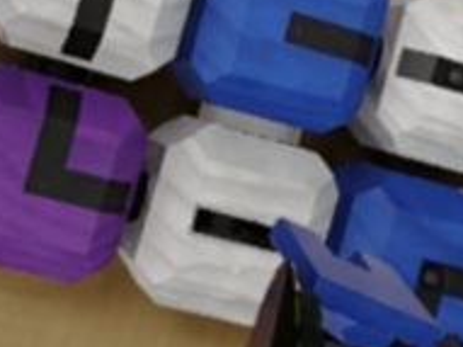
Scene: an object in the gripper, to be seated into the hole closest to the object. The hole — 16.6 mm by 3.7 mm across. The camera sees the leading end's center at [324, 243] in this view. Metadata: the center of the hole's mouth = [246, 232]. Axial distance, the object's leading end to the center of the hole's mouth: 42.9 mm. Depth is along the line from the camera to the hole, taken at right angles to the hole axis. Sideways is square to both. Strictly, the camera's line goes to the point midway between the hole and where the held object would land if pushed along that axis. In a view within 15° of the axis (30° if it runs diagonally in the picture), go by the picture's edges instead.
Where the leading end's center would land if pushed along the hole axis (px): [237, 197]
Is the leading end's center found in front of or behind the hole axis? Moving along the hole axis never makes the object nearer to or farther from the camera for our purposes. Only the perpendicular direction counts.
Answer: In front
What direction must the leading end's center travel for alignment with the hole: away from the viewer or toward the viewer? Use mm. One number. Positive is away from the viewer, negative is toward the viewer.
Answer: 4
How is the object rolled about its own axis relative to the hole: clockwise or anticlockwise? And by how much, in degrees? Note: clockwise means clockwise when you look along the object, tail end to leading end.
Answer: Clockwise, 9°
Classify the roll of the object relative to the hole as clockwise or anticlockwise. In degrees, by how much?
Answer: Clockwise, 9°
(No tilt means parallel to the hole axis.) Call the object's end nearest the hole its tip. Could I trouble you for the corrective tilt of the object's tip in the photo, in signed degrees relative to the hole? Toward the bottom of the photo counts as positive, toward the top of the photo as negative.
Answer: +11°
